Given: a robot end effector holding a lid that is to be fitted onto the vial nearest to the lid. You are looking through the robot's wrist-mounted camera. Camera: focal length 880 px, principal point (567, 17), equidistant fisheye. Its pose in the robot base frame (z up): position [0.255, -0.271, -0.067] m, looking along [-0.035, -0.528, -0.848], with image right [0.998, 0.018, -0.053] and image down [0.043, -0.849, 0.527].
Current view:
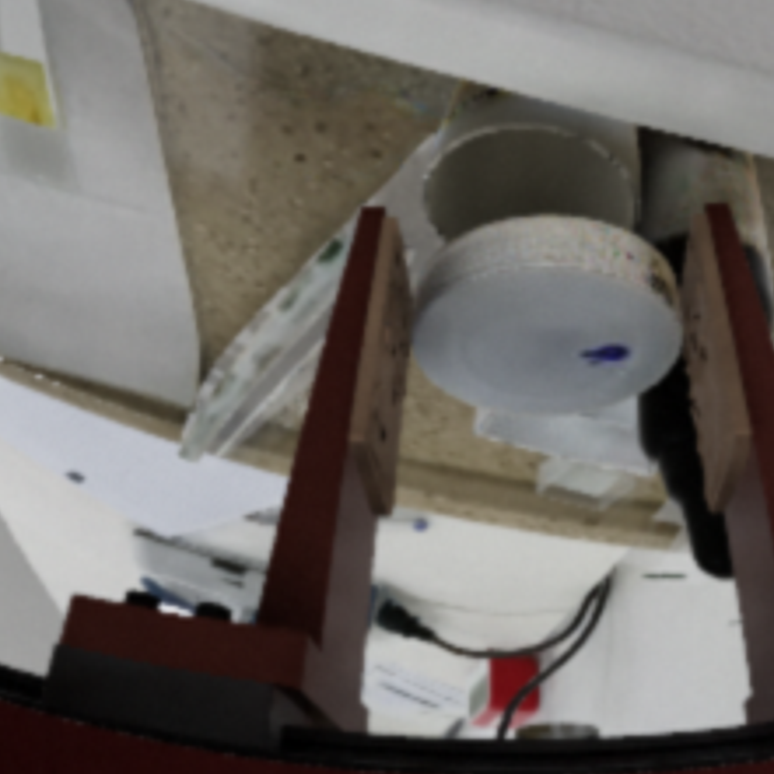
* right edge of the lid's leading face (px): (675, 304)
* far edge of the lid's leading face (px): (536, 373)
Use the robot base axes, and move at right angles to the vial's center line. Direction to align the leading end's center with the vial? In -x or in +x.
-x
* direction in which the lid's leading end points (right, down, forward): [-0.04, -0.56, 0.83]
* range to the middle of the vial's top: 15.7 cm
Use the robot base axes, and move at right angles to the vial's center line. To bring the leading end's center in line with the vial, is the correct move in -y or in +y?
+y
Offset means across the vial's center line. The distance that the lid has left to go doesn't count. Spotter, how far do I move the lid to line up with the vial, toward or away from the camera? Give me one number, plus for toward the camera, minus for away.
+1.9 mm
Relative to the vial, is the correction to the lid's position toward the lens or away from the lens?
Toward the lens
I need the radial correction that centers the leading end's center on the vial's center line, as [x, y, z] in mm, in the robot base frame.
[-4.1, 2.2, 0.0]
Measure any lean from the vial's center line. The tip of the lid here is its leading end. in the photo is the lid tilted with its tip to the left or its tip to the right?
left
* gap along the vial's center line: 19.5 mm
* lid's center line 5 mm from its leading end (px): (546, 327)
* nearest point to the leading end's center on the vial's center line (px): (520, 293)
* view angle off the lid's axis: 52°
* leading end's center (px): (545, 303)
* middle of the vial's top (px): (530, 209)
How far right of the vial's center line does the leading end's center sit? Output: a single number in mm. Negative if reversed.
4.2
